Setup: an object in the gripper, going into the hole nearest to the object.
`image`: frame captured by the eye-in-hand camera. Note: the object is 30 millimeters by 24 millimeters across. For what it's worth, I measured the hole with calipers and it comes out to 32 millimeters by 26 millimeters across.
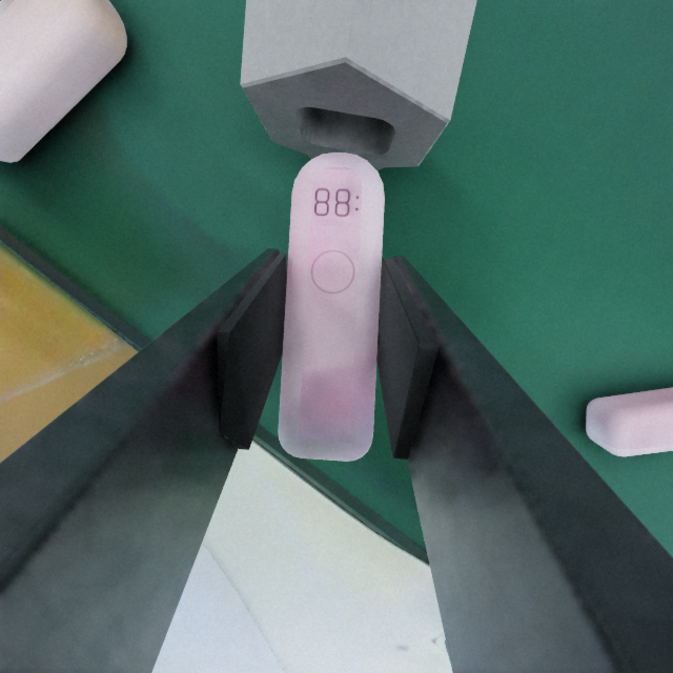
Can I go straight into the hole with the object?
Not yet. Swing the object's tail end 5° to the left and 15° further from the camera, pivoting on its leading end. Turn it 2° clockwise, as seen from its tail end. Then push it straight in.

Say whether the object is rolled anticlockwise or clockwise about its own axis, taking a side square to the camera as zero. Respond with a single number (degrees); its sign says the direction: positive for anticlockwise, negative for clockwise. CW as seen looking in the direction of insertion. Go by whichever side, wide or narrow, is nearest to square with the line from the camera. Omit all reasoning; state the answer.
3

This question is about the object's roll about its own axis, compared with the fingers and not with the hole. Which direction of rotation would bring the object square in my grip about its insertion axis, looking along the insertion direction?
Clockwise

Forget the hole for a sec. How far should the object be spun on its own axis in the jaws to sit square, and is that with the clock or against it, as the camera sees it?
2 degrees with the clock

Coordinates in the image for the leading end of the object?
(340, 167)

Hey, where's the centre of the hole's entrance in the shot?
(345, 134)

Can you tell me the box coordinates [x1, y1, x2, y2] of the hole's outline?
[295, 107, 395, 154]

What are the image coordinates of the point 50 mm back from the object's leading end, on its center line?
(332, 311)

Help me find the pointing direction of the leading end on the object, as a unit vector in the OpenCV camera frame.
[0.05, -1.00, 0.03]

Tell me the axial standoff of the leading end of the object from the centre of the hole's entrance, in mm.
10 mm

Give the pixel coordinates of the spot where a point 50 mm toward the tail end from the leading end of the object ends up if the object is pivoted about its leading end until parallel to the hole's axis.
(319, 309)

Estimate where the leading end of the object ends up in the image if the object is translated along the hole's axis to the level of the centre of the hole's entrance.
(345, 134)
